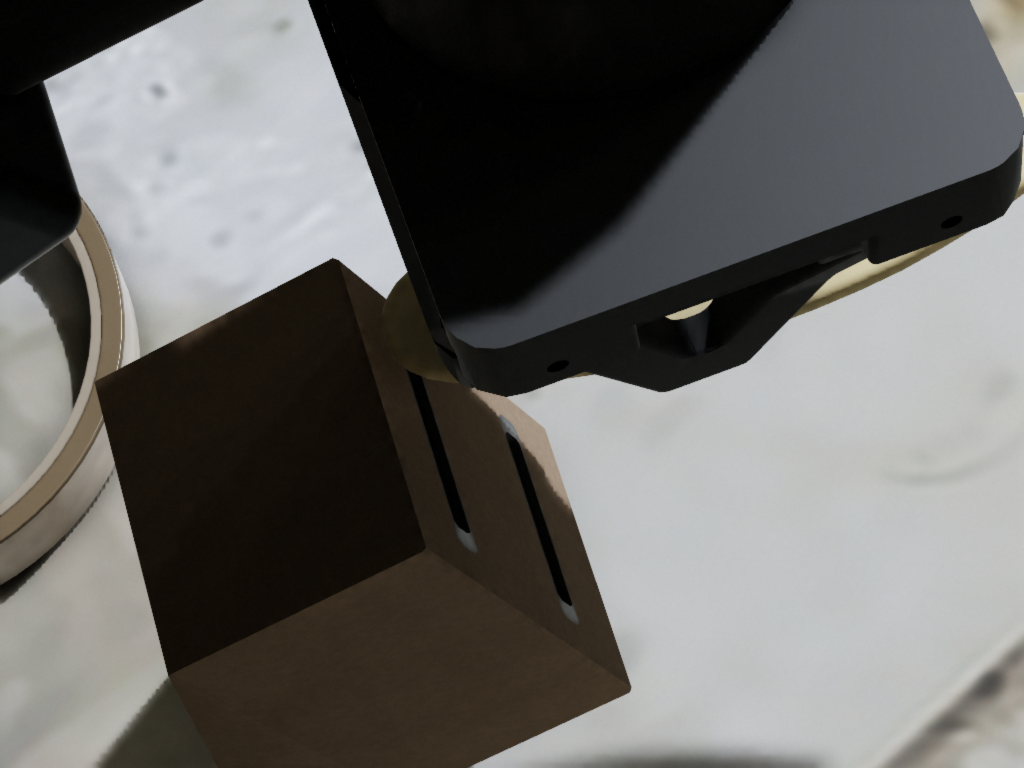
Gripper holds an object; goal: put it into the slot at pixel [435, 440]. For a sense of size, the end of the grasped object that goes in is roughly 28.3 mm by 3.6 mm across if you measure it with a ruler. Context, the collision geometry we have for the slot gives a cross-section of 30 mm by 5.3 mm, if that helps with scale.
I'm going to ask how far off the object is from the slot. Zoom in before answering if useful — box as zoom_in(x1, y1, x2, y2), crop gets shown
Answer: zoom_in(120, 70, 720, 670)
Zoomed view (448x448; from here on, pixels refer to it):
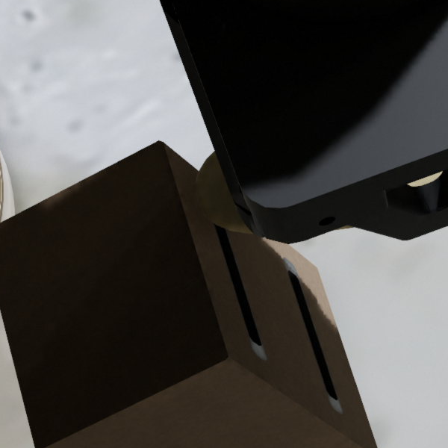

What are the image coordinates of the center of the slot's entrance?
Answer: [235, 276]

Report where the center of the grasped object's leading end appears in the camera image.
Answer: [198, 201]

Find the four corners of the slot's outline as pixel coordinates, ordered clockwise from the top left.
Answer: [208, 206], [221, 216], [262, 348], [250, 339]

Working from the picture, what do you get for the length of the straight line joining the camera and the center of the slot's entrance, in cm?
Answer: 43.0 cm

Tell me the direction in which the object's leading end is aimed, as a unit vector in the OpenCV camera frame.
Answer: [-0.95, 0.31, -0.08]

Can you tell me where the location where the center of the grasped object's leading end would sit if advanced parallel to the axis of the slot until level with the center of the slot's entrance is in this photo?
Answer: [186, 207]

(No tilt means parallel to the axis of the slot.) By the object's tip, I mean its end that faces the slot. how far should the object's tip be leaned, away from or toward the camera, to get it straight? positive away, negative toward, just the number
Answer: +19°

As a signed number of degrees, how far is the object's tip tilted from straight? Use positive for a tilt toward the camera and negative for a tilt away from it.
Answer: +19°

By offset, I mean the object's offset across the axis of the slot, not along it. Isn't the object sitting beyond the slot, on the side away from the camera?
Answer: No

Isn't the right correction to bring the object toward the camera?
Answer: No

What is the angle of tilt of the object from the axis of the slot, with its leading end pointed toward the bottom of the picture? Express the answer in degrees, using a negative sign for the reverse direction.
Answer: -9

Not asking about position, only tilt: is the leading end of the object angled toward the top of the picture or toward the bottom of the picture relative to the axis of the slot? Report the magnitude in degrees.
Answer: up, 9 deg
